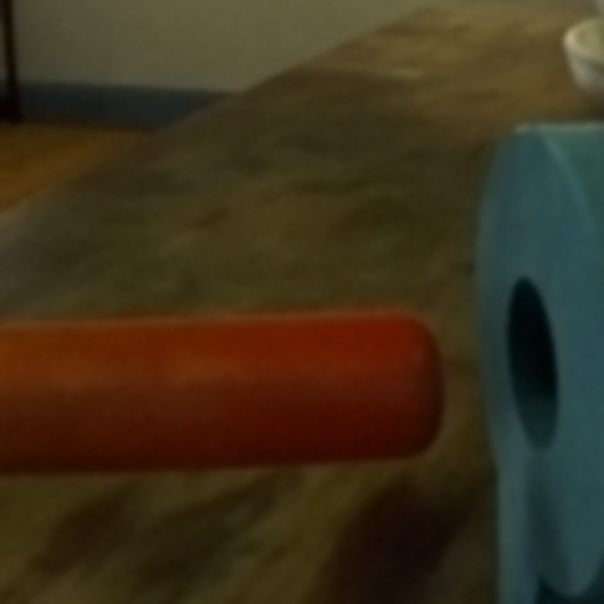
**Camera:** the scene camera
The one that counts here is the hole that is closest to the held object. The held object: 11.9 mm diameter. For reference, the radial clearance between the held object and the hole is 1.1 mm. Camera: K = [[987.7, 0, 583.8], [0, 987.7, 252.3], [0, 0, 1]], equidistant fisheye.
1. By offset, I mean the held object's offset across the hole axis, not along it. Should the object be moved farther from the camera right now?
No

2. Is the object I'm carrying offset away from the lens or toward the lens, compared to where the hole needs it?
It's offset away from the lens.

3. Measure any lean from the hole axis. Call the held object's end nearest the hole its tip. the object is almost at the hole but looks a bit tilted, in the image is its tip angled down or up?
its tip is angled down.

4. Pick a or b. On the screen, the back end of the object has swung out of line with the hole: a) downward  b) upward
b

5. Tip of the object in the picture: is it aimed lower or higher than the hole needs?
lower

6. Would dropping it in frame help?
No

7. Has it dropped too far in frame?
Yes

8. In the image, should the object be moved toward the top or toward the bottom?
Top
